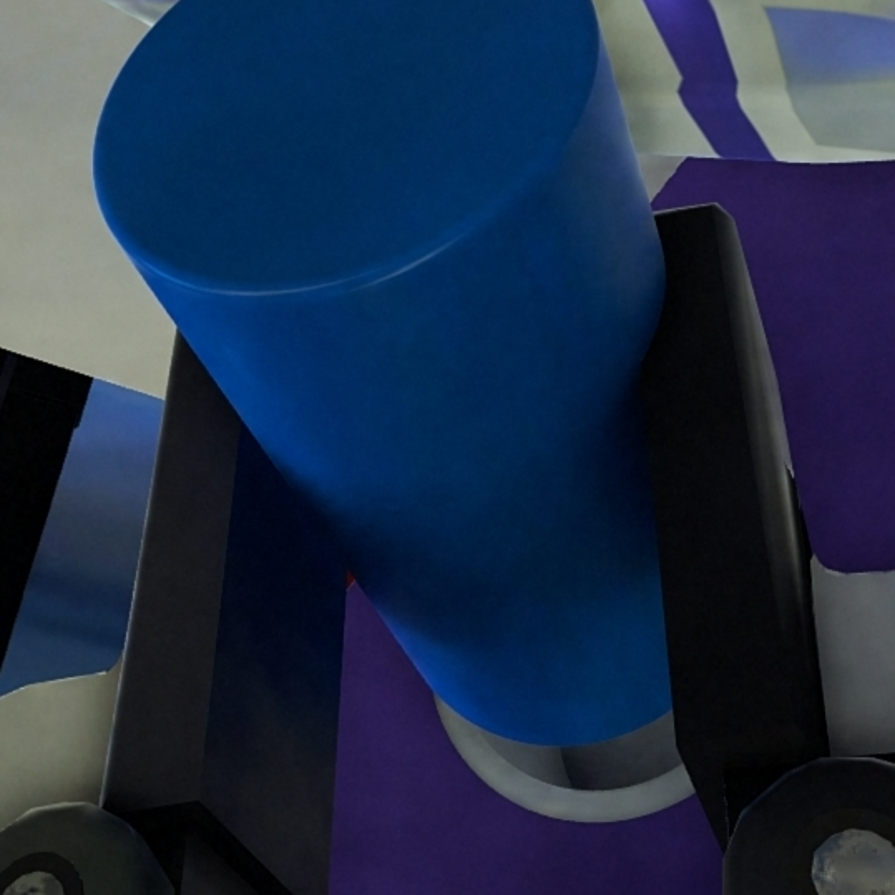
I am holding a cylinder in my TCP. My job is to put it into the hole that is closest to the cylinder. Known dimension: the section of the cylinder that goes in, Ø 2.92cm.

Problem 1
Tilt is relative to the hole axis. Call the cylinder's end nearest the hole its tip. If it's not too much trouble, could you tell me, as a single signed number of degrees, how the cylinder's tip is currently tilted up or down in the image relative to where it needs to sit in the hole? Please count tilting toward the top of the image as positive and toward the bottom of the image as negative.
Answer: -4°

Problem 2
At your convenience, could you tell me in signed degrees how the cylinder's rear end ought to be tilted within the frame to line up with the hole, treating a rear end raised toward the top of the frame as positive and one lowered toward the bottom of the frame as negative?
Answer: -4°

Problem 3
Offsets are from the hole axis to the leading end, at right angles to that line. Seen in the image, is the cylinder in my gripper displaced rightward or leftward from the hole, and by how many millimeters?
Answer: Rightward, 3 mm

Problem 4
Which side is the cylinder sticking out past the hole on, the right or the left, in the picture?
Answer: right

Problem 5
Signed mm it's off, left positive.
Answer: -3 mm

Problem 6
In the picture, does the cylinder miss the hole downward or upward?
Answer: It misses downward in the picture.

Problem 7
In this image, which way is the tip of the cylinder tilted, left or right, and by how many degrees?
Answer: Left, 9 degrees

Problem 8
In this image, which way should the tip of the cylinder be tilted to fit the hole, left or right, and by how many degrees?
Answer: Right, 9 degrees

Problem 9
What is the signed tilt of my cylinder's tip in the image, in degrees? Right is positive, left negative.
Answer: -9°
